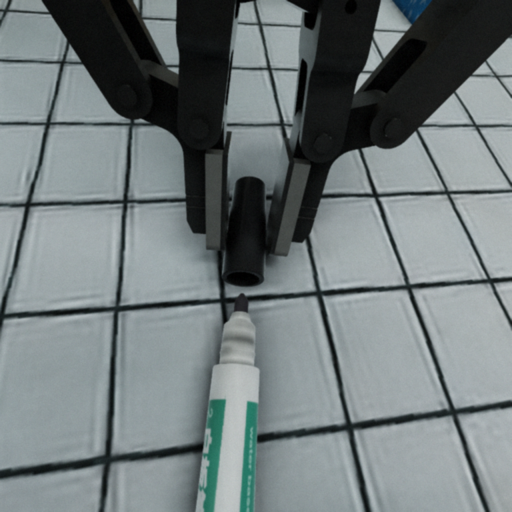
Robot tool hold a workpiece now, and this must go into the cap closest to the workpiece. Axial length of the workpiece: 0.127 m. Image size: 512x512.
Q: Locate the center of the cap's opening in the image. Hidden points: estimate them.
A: (243, 279)
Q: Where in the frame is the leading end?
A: (242, 293)
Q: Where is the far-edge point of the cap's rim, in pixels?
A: (242, 285)
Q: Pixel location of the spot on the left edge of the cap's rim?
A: (226, 277)
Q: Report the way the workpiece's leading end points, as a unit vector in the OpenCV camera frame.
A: [0.05, -0.86, 0.51]
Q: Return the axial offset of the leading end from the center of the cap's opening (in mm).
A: 5.5 mm
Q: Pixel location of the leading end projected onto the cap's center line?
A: (241, 293)
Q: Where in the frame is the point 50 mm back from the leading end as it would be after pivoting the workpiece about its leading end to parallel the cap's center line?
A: (229, 456)
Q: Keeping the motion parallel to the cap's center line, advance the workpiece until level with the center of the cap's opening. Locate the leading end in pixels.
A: (243, 279)
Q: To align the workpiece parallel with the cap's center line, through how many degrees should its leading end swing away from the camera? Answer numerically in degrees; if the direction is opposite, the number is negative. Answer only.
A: -3
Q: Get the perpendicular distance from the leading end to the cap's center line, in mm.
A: 0.4 mm
